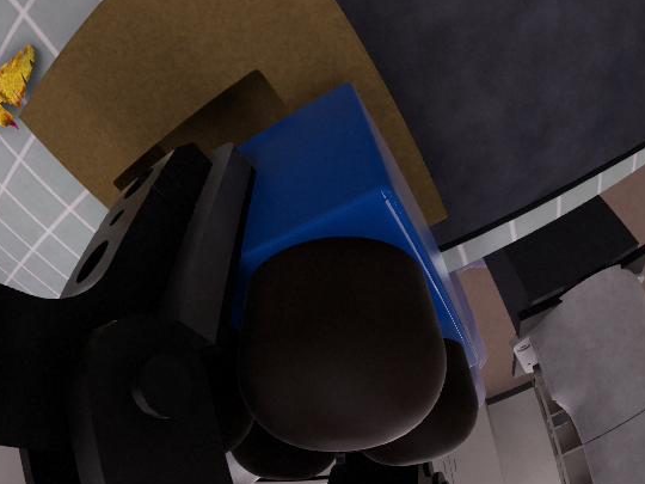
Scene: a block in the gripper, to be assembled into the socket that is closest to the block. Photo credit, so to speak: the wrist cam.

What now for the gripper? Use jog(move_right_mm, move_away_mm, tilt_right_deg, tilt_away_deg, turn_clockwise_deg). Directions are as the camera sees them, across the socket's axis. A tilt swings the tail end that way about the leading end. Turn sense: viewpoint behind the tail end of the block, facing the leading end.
jog(-20.2, 6.9, 1, 1, 0)
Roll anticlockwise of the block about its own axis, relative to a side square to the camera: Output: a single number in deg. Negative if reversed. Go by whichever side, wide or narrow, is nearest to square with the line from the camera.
32
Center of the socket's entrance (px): [238, 203]
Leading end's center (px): [303, 233]
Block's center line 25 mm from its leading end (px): [303, 309]
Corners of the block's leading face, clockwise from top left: [148, 206], [349, 79], [441, 253], [278, 317]
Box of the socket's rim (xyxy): [111, 67, 370, 286]
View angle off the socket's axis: 40 degrees
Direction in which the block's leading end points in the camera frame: [-0.01, -0.62, 0.79]
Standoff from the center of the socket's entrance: 18 mm
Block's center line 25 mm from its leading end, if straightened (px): [304, 310]
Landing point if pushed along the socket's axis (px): [303, 193]
